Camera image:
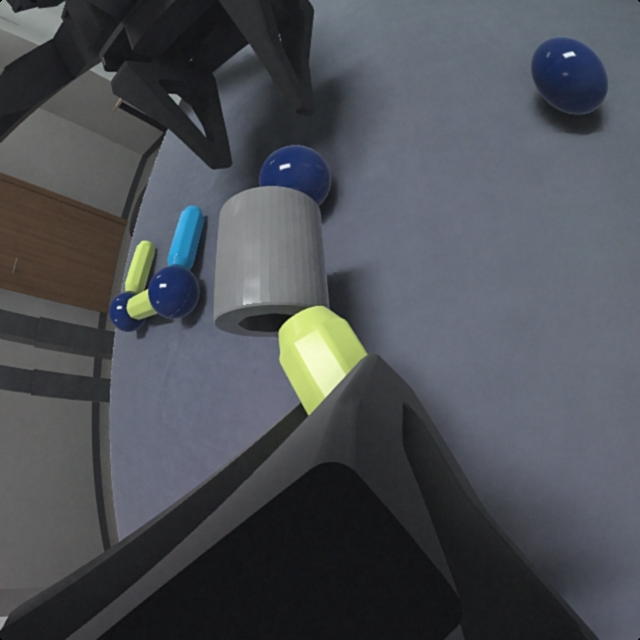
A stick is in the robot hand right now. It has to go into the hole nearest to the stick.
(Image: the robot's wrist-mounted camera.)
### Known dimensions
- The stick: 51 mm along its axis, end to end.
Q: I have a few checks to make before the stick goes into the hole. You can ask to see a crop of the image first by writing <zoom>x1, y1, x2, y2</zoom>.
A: <zoom>170, 210, 460, 500</zoom>
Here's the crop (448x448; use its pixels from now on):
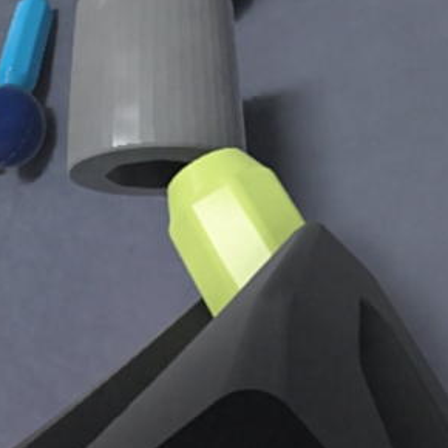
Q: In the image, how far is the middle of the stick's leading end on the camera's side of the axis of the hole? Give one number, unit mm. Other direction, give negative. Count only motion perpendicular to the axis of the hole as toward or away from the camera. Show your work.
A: Leading end at (205, 173), hole at (157, 175)
Gap along the axis ≈ 3.9 mm
Pushed straight in, it lands at (203, 150)
Its miss has a component of 22.9 px closer to the camera
Scale that way ≈ 1.67 px/mm
Offset = 22.9 / 1.67 = 13.7 mm
Answer: 13.7
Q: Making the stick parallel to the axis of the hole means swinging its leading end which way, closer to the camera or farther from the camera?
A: Closer
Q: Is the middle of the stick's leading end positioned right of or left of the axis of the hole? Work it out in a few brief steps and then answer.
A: Leading end at (205, 173), hole at (157, 175)
Gap along the axis ≈ 3.9 mm
Pushed straight in, it lands at (203, 150)
Its miss has a component of 47.1 px right
Scale that way ≈ 5.69 px/mm
Offset = 47.1 / 5.69 = 8.3 mm
Answer: Right
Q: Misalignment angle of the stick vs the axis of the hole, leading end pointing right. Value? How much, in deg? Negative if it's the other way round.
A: -24
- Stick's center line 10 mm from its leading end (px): (235, 225)
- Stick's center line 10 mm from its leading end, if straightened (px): (209, 235)
